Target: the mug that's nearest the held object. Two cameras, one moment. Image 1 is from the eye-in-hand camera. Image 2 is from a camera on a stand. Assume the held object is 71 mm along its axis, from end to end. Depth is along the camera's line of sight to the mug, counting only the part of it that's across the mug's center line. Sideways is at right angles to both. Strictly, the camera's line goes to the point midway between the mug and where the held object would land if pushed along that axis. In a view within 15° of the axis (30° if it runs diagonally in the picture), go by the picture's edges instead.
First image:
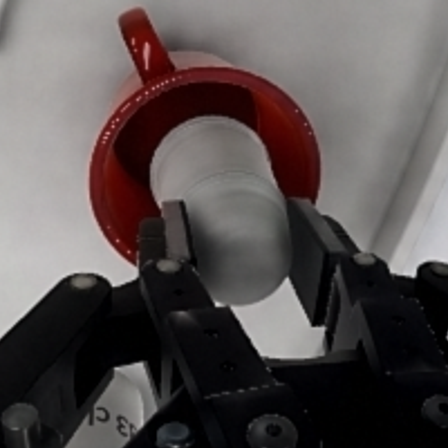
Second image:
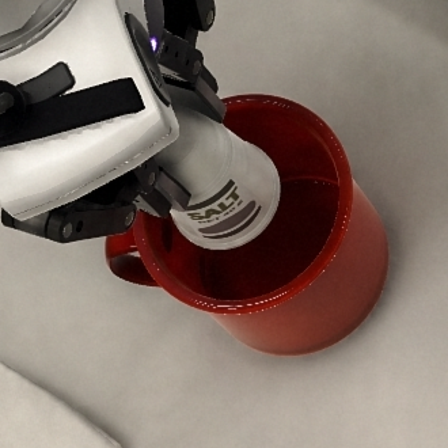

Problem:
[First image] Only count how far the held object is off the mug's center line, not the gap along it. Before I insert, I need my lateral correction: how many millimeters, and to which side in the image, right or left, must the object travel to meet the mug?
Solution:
2.0 mm, left
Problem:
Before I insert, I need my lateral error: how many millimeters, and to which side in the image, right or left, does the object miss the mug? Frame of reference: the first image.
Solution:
2.0 mm, right
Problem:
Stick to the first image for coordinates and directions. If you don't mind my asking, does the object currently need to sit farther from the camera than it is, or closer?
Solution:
farther
